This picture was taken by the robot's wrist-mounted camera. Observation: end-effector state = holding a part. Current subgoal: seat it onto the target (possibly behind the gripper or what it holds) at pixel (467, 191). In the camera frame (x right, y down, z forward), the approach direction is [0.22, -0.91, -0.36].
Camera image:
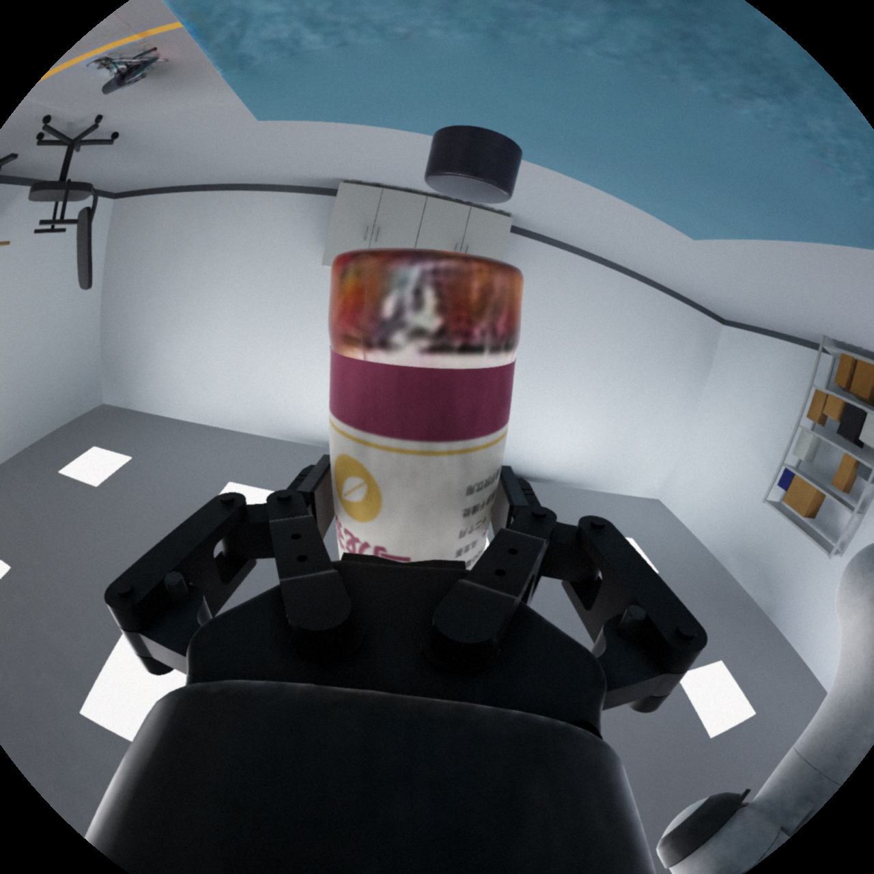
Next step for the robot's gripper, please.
Tilt the part's rear end 8.1 deg to the left, pivoting on its leading end. Move the part 8 mm to the right and 2 mm away from the viewer. Then slide it straight on.

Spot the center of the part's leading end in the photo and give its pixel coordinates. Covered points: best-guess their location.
x=428, y=255

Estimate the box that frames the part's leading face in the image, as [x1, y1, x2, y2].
[337, 245, 516, 264]

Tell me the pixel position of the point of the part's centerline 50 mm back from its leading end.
x=418, y=397

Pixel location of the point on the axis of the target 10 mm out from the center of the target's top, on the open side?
x=460, y=217

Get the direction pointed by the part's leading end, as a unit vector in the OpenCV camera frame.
[0.08, -0.91, -0.40]

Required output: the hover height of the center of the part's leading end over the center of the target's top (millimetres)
26 mm

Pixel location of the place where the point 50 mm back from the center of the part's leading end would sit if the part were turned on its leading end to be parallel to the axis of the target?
x=398, y=396

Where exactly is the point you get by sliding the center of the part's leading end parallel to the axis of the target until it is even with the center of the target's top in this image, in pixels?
x=445, y=184
